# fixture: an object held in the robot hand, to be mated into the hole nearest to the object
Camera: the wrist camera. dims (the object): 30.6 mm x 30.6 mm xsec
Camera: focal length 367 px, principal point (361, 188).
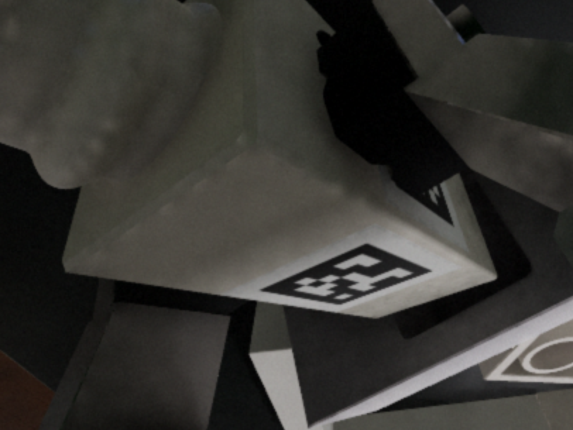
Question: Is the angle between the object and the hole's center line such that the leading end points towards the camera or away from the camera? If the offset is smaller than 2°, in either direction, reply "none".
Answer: none
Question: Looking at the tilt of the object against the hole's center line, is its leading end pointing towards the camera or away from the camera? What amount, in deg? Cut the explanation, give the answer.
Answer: 1° away
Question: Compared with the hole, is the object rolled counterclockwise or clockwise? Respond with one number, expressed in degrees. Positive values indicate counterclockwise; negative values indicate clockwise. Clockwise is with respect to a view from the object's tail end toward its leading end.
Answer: -10
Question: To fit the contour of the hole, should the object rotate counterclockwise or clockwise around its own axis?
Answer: counterclockwise
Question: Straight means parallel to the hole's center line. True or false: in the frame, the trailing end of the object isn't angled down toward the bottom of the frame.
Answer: True
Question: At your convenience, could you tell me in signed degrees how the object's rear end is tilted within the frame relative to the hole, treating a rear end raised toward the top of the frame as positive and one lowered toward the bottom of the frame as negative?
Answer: +3°
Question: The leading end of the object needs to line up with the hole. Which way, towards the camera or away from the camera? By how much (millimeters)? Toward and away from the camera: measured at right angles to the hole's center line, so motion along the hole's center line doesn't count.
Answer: 3 mm towards
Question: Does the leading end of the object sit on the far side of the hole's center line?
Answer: yes
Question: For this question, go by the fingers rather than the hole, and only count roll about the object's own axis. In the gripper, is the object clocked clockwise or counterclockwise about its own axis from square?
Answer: clockwise
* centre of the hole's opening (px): (431, 243)
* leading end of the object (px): (415, 237)
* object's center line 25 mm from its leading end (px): (354, 204)
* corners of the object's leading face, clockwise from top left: (354, 207), (454, 158), (499, 279), (375, 319)
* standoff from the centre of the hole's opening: 3 mm
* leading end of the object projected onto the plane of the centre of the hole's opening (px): (421, 240)
